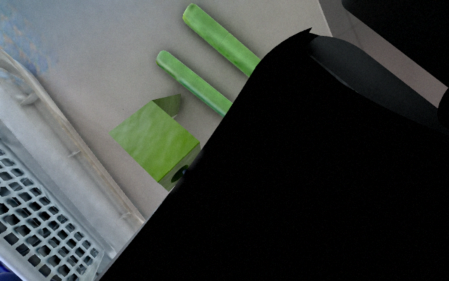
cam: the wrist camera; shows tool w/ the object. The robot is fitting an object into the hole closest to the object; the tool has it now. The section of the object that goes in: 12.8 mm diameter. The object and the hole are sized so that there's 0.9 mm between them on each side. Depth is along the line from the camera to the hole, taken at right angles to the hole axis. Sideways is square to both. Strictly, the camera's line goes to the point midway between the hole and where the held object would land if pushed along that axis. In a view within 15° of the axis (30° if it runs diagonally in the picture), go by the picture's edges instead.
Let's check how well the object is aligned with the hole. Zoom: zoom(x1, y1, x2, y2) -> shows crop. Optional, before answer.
zoom(110, 120, 210, 220)
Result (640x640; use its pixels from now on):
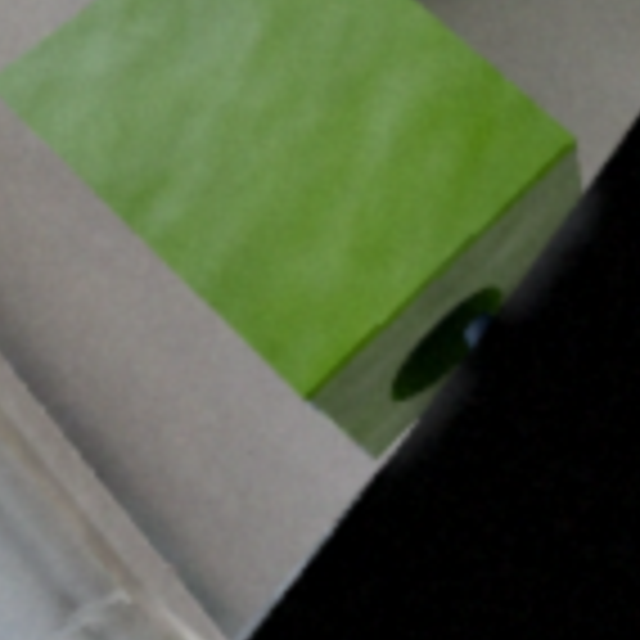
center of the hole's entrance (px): [448, 343]
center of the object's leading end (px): [477, 324]
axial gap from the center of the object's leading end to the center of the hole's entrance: 3.0 mm
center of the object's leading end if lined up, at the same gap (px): [469, 364]
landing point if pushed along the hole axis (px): [454, 303]
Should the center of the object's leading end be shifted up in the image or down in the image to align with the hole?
down
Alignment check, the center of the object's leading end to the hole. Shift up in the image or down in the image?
down
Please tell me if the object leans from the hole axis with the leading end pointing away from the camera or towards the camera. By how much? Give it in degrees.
0°
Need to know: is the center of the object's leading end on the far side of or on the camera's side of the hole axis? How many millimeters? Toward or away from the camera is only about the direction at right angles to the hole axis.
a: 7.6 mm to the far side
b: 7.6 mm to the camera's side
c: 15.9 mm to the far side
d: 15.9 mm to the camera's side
b
